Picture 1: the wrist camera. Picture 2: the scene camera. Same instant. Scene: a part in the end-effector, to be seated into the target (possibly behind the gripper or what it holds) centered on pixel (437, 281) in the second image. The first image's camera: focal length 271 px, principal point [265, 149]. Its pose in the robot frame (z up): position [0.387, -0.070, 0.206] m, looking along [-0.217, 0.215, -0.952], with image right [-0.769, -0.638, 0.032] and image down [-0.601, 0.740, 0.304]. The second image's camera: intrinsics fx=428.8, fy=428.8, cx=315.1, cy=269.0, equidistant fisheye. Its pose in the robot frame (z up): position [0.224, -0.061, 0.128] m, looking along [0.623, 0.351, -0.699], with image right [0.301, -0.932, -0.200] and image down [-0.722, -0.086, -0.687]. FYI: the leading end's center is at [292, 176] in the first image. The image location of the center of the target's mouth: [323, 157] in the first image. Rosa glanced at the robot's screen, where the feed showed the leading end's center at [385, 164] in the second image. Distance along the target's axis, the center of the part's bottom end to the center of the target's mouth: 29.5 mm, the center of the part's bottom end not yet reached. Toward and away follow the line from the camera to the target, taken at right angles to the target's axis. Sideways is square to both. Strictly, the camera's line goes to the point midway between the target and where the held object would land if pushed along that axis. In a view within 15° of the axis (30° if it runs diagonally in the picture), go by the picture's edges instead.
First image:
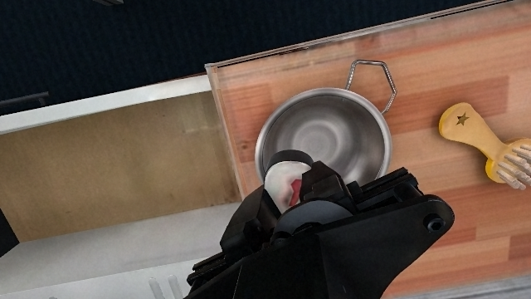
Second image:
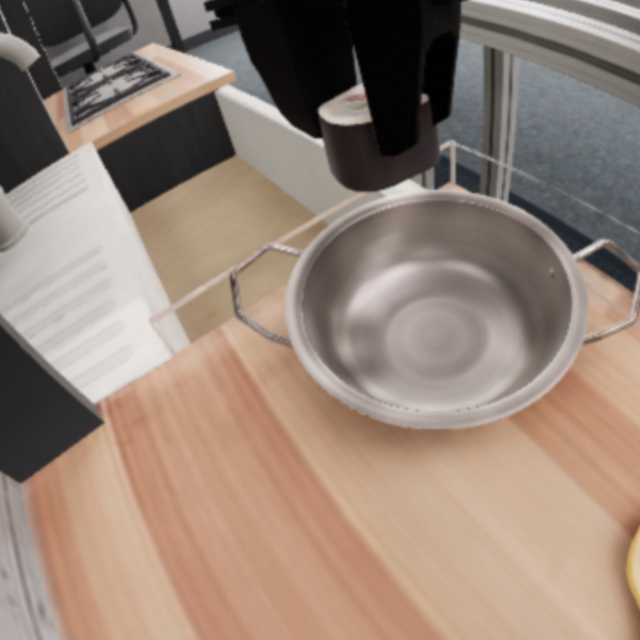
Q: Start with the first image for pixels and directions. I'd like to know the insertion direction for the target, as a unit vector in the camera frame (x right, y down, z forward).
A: [-0.03, -0.30, 0.95]

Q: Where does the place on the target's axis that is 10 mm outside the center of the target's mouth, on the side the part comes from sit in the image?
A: [326, 162]

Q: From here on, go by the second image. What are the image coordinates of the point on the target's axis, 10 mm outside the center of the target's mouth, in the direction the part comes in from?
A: [437, 258]

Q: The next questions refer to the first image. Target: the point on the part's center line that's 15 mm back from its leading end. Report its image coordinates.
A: [292, 187]

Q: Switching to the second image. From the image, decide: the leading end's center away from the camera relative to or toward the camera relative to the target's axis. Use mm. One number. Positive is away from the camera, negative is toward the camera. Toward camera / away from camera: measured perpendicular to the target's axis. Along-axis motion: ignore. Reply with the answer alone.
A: +21.2

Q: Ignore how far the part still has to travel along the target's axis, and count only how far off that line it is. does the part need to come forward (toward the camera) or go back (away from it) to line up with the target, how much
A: forward, 21.2 mm

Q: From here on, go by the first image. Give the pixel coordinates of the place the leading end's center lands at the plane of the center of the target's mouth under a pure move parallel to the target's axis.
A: [287, 159]

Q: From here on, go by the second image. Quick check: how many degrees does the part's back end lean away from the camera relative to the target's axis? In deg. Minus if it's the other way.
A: +7

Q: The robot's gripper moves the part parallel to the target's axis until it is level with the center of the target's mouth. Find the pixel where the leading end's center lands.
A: [394, 237]

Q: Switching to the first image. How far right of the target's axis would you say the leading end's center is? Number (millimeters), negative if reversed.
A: -22.7

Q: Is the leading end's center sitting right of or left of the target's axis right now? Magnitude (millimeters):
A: 22.7 mm left
